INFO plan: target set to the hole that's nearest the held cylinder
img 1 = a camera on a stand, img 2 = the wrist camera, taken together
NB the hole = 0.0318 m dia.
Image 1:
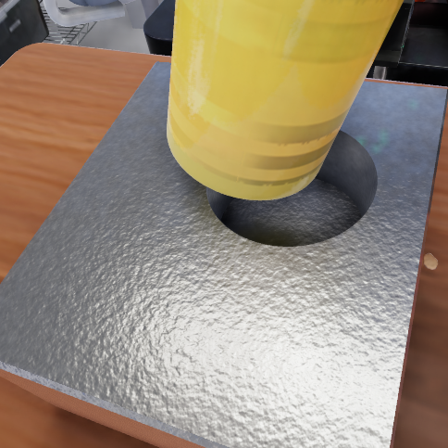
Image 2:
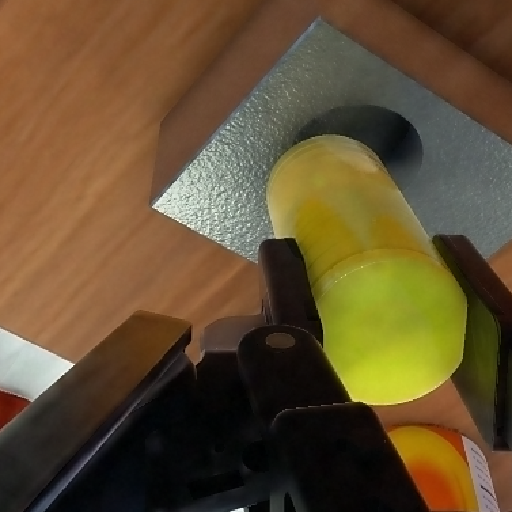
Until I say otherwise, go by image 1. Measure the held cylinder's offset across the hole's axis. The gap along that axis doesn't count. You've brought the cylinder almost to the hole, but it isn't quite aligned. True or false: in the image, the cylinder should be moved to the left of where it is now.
False
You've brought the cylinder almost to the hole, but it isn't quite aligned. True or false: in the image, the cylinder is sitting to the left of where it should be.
True
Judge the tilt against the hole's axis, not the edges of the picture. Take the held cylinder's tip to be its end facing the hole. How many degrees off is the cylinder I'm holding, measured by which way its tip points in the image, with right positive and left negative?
-18°
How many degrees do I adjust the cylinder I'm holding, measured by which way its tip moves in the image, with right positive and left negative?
18°
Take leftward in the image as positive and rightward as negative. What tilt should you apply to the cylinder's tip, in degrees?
-18°
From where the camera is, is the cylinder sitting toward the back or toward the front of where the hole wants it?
back
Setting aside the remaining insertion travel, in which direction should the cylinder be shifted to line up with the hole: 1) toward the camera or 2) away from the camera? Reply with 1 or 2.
1
